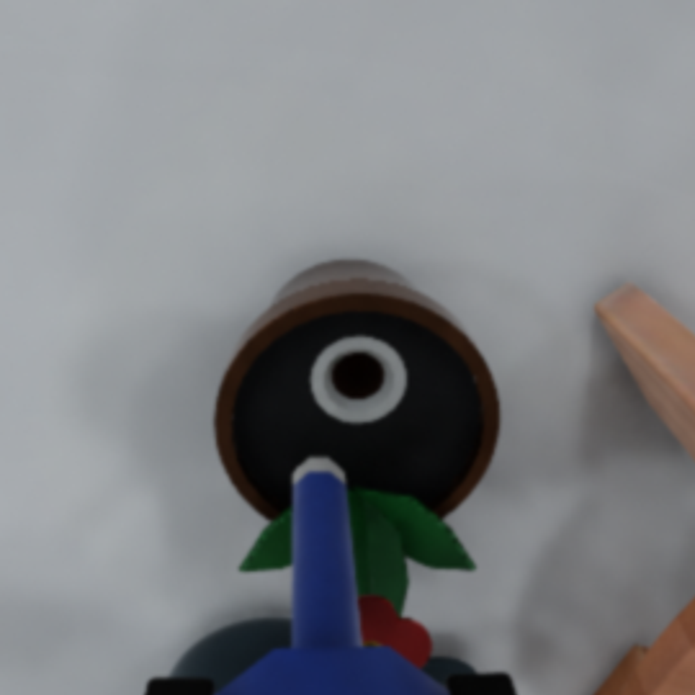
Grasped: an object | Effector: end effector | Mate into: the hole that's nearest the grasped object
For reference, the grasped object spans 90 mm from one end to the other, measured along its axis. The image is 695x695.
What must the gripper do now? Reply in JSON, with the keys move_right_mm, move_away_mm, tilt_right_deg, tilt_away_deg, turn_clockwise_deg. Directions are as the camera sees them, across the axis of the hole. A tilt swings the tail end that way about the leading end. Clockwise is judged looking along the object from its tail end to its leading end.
{"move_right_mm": 9.9, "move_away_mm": -4.4, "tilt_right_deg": -1, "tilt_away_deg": 1, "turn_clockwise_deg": 0}
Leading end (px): x=318, y=475
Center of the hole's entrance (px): x=358, y=380
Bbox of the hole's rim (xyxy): [326, 350, 391, 409]
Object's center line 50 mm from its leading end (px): x=326, y=652
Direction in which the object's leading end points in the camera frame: [-0.03, -0.57, 0.82]
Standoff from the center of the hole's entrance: 33 mm
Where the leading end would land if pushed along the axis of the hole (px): x=317, y=400
